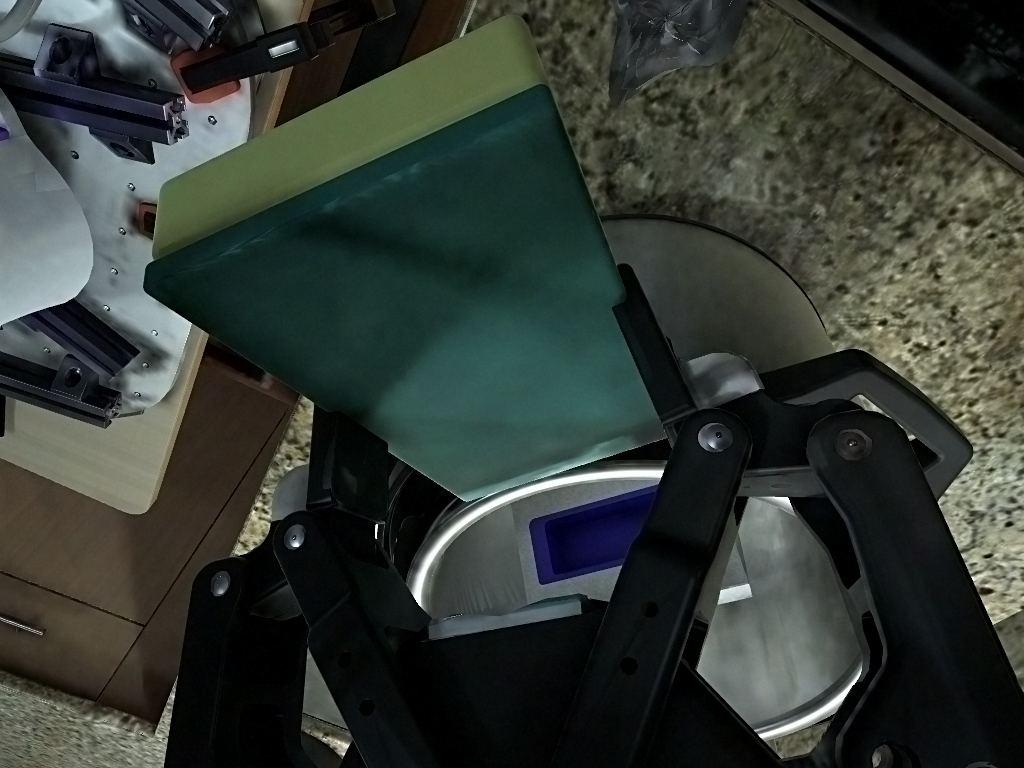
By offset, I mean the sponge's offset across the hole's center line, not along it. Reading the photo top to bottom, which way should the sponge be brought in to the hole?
Toward the bottom
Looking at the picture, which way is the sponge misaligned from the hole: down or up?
Up
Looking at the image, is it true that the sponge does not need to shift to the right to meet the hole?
Yes
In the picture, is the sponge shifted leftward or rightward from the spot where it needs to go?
It's shifted rightward.
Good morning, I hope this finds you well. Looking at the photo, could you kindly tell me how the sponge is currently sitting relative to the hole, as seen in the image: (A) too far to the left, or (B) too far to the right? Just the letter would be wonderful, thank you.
B
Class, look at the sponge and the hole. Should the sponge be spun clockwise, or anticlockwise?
clockwise
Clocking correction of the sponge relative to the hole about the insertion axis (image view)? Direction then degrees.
CW 2 deg
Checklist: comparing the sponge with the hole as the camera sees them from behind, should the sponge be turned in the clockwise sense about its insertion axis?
Yes
